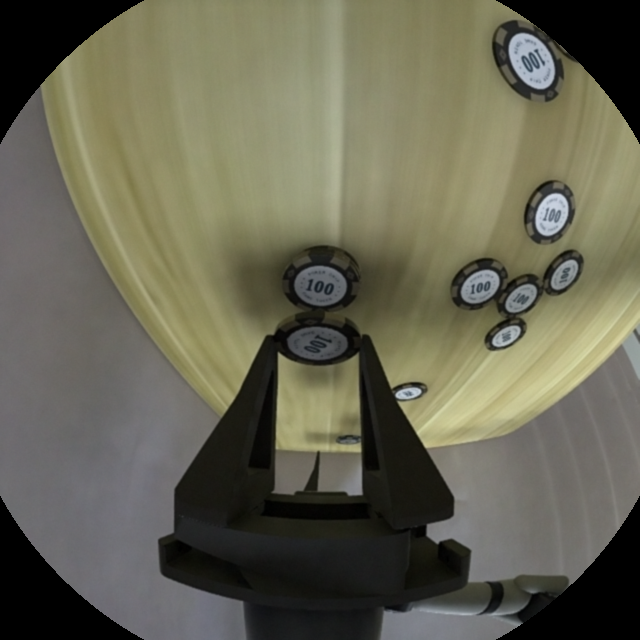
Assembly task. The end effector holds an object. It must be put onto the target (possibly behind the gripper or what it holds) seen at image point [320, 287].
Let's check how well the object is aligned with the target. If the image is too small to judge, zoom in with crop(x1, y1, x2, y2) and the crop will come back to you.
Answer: crop(230, 210, 410, 390)
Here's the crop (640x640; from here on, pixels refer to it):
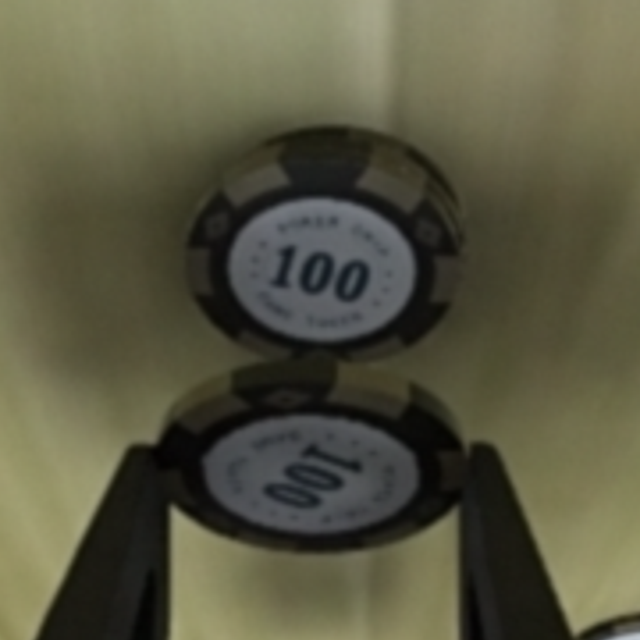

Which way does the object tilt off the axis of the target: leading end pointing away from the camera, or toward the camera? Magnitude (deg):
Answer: toward, 3°

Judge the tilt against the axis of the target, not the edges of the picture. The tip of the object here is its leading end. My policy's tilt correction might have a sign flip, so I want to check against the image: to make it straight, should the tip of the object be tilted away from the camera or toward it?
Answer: The tip should be tilted away from the camera.

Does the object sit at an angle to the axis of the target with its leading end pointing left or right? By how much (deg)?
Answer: left, 1°

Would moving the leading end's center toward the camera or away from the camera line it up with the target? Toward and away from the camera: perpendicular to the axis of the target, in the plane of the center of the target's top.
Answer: toward

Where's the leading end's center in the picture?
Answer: [311, 459]

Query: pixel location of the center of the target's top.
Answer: [321, 275]

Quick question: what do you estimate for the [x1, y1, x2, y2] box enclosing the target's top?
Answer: [185, 159, 460, 369]

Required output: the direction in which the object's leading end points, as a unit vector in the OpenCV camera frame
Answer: [0.02, -0.79, 0.62]

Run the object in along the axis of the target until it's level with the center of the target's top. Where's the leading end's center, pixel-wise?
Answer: [321, 306]
